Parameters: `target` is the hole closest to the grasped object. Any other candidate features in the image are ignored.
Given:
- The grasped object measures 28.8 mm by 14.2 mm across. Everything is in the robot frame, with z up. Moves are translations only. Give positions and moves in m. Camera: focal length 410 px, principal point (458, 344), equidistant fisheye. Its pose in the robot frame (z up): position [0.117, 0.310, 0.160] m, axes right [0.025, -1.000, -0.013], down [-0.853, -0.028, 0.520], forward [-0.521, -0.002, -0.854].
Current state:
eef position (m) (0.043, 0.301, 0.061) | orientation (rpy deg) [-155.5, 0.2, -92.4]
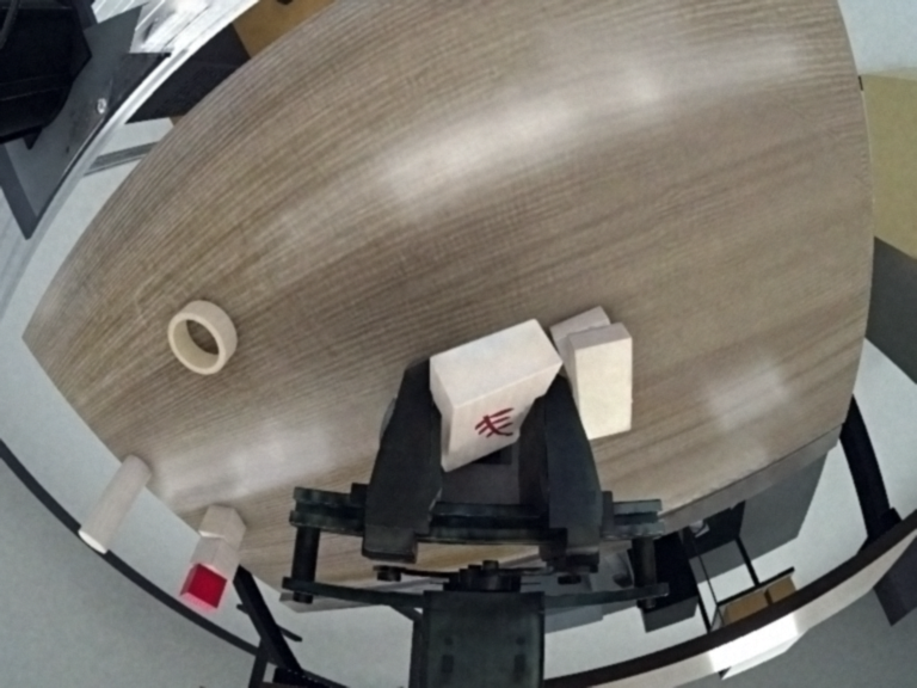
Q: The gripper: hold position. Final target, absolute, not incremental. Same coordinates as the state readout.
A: (0.043, 0.301, 0.061)
